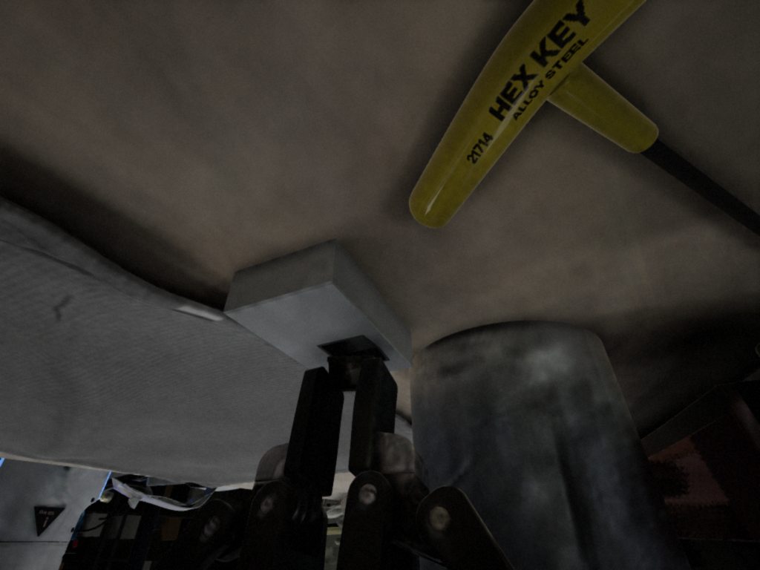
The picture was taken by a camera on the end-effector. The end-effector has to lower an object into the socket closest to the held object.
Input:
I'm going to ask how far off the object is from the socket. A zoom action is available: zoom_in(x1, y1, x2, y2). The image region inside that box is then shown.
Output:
zoom_in(300, 290, 420, 410)
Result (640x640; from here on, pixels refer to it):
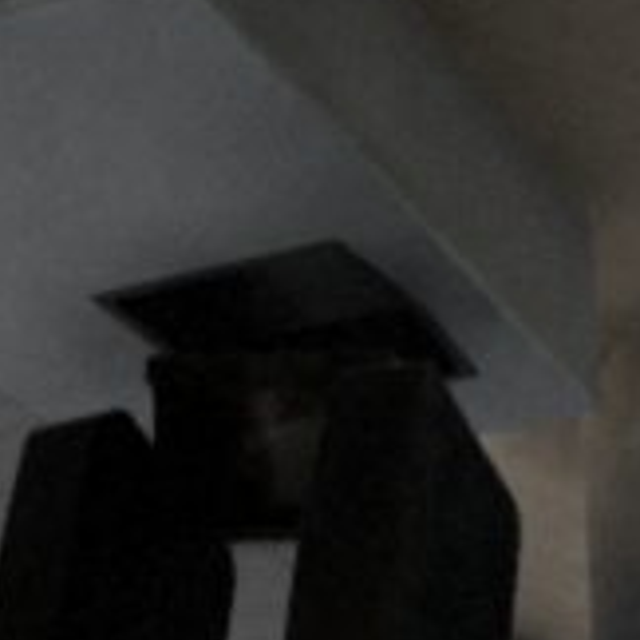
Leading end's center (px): [298, 391]
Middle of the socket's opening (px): [297, 337]
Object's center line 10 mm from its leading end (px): [293, 536]
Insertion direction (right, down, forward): [-0.01, -0.81, 0.59]
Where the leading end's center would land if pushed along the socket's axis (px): [300, 316]
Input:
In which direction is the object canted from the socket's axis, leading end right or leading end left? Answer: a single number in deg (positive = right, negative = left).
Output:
0
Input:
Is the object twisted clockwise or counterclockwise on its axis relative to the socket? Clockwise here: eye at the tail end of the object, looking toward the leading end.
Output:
Clockwise
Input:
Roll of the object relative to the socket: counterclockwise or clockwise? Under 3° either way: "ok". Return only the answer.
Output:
Clockwise
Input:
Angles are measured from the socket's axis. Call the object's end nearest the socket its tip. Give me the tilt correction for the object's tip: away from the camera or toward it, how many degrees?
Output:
Away from the camera, 9°
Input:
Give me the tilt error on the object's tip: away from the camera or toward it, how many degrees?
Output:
Toward the camera, 9°
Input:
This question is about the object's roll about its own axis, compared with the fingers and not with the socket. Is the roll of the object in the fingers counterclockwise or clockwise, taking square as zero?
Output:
Clockwise
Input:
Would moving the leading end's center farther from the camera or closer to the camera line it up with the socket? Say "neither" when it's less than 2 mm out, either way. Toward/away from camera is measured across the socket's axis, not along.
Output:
Farther
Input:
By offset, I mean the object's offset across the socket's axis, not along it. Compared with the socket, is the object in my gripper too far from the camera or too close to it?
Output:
It's too close to the camera.
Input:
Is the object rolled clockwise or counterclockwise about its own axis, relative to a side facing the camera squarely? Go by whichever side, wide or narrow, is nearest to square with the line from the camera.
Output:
Counterclockwise
